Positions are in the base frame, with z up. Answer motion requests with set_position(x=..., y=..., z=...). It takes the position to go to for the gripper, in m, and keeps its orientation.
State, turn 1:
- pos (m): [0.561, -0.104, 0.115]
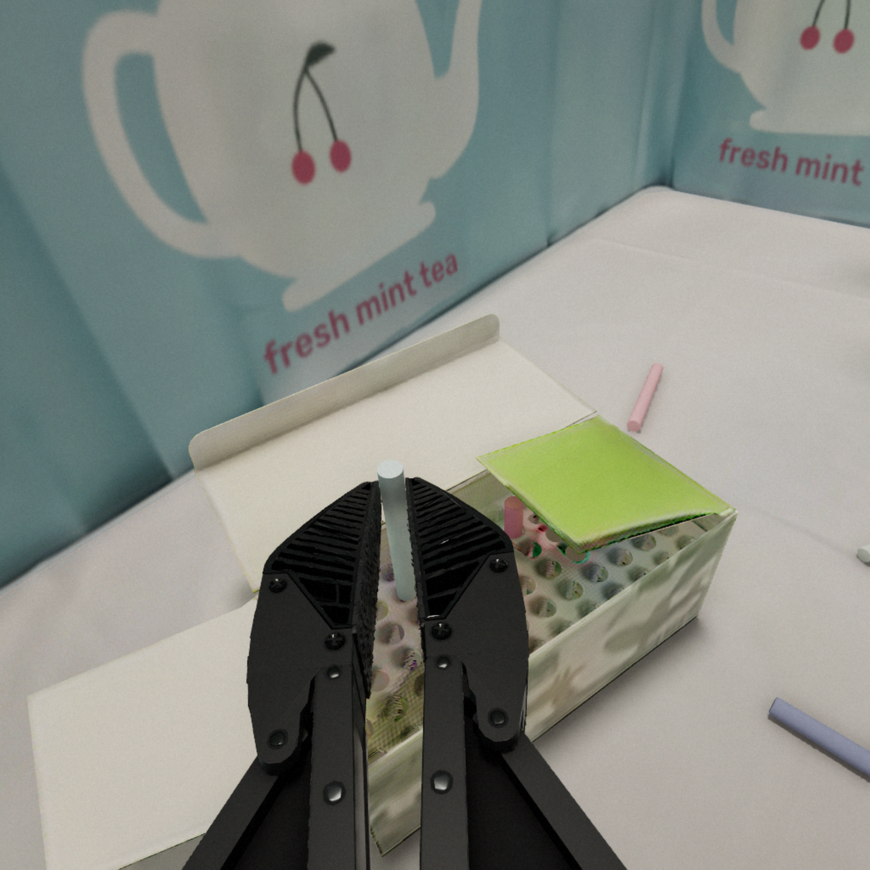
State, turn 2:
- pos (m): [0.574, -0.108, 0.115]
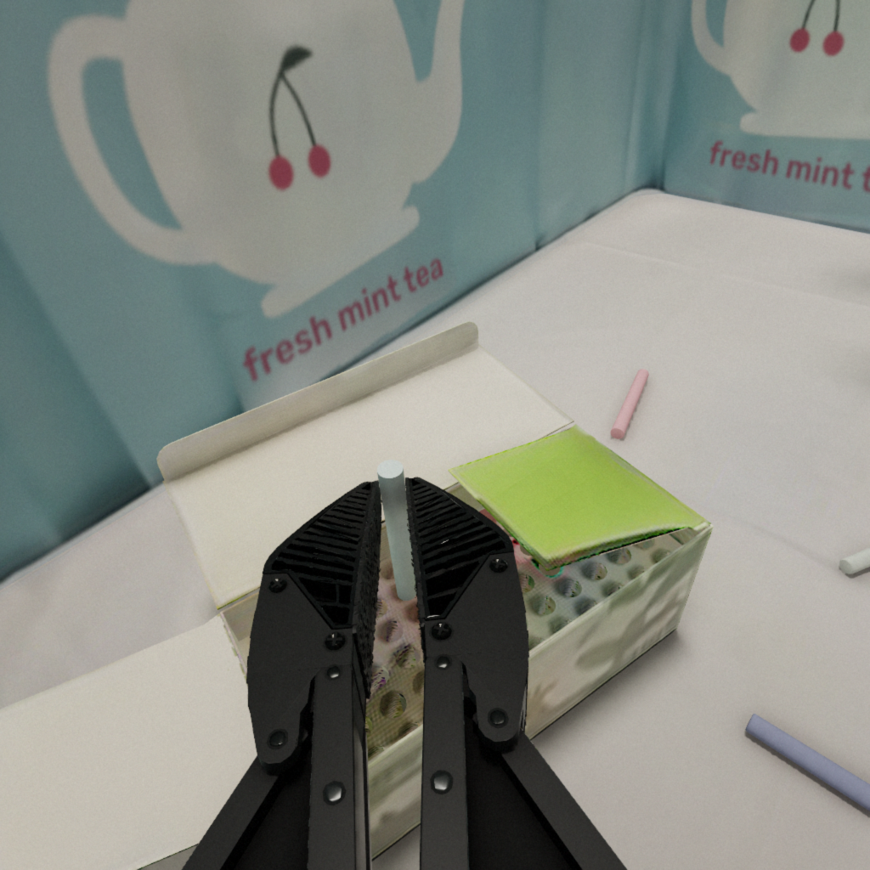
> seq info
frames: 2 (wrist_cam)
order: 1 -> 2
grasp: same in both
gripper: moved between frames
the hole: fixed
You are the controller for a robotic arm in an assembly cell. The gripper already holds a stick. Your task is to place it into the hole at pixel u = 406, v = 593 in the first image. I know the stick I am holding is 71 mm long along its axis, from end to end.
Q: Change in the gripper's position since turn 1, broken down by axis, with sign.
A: [0.013, -0.004, 0.000]
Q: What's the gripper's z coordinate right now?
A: 0.115
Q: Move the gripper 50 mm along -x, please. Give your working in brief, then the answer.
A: Now at [0.574, -0.108, 0.115]
Move by [-0.050, 0.000, 0.000]
x: 0.574 - 0.050 = 0.524
y: -0.108 + 0.000 = -0.108
z: 0.115 + 0.000 = 0.115
=> set_position(x=0.524, y=-0.108, z=0.115)
